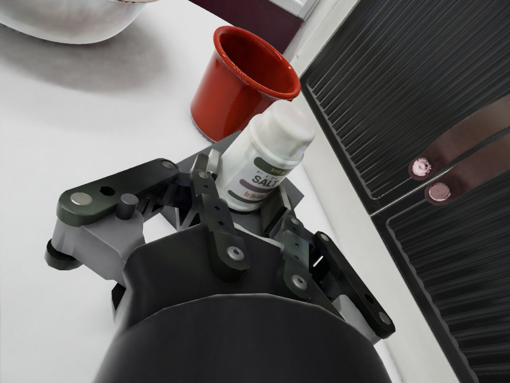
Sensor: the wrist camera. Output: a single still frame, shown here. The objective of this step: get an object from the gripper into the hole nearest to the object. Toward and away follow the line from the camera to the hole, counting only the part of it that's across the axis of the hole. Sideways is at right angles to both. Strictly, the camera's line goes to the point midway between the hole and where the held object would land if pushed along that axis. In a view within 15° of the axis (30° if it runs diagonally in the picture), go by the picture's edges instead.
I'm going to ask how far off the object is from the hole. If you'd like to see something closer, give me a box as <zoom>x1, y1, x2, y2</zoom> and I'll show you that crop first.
<zoom>170, 40, 350, 220</zoom>
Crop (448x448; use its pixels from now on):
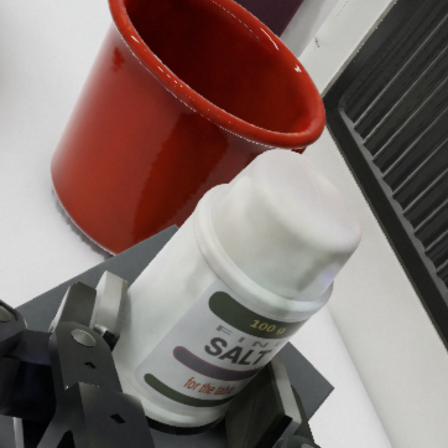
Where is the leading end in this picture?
[167, 359]
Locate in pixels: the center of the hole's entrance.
[164, 365]
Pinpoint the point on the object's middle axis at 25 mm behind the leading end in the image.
[211, 307]
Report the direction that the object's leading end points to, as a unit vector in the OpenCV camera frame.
[-0.51, 0.52, 0.68]
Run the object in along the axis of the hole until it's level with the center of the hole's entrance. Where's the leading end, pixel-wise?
[163, 364]
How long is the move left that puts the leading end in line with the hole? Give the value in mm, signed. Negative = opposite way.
-0.6
